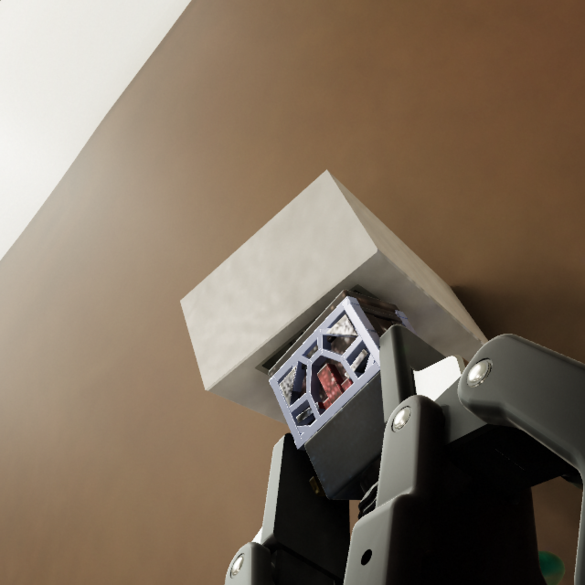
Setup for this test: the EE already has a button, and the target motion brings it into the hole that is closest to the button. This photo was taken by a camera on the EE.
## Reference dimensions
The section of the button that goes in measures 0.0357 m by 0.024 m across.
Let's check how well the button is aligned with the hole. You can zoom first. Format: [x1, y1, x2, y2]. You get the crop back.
[200, 150, 460, 410]
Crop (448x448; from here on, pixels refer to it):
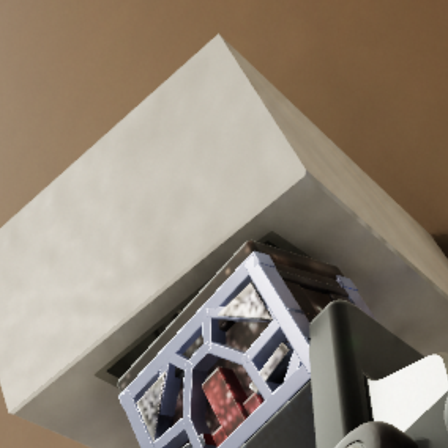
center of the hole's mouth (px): (228, 332)
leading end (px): (225, 323)
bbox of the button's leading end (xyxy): [111, 233, 337, 399]
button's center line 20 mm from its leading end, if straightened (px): (272, 419)
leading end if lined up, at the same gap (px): (236, 349)
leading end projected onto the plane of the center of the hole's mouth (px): (216, 305)
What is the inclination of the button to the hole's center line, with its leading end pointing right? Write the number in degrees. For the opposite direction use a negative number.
-3
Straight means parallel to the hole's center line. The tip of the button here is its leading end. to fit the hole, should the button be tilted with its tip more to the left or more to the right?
right
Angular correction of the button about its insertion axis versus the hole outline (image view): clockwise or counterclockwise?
clockwise
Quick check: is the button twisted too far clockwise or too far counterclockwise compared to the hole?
counterclockwise
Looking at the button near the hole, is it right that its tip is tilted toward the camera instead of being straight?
Yes
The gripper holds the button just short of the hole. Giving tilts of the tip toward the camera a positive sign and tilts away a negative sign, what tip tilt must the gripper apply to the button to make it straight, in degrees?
-4°
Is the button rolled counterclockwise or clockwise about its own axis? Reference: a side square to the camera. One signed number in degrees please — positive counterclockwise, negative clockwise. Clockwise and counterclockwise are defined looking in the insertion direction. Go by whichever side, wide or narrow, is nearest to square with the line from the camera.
29
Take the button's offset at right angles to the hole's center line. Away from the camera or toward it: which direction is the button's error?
Toward the camera.
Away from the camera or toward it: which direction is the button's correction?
Away from the camera.
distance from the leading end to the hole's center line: 7.9 mm
